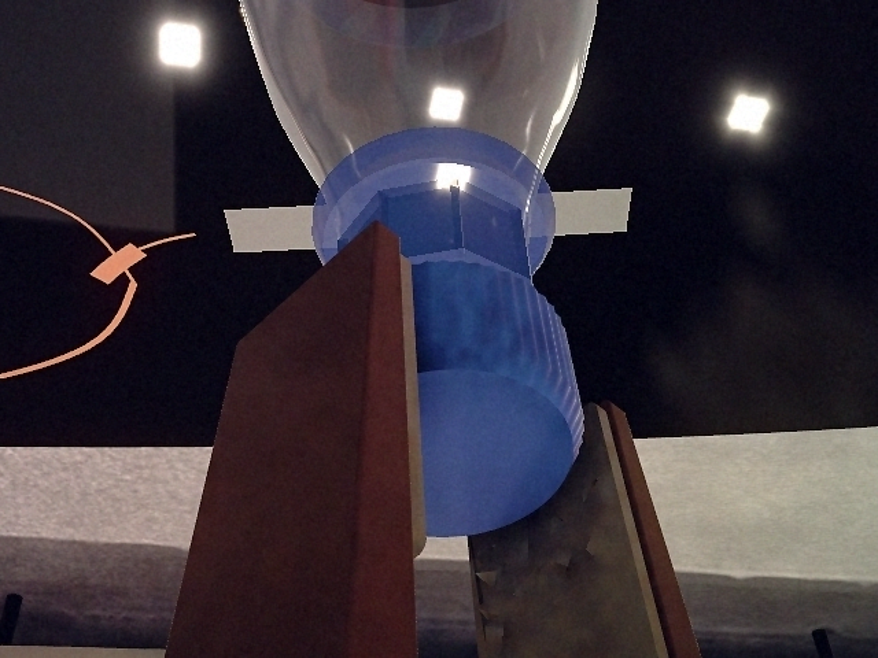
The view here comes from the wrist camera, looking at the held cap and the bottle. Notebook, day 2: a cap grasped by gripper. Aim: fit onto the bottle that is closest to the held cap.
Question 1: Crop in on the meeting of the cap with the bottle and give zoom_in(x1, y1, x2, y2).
zoom_in(210, 110, 630, 530)
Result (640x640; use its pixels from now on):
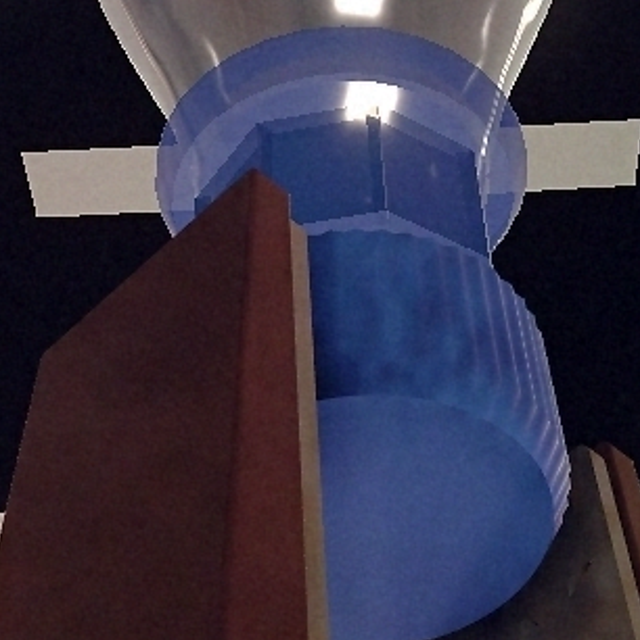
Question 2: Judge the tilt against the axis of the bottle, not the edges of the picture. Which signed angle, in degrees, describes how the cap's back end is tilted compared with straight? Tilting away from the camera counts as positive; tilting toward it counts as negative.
-8°
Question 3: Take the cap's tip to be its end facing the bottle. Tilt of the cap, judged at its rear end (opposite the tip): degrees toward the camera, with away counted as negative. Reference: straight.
8°
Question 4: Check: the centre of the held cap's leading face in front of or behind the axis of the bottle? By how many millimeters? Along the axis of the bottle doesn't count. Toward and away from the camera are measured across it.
3 mm behind
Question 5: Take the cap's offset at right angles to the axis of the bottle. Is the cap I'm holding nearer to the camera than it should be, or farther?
It's farther than it should be.
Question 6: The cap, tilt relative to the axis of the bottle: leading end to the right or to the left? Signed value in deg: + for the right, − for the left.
0
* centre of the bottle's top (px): (350,323)
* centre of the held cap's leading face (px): (354,381)
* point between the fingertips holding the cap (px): (349,419)
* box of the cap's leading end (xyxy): [161, 228, 544, 512]
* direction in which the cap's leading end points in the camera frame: [-0.05, -0.65, 0.76]
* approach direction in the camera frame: [-0.05, -0.75, 0.66]
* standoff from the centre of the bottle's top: 4 mm
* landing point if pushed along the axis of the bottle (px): (352,347)
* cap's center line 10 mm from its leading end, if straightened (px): (360,483)
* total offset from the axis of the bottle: 3 mm
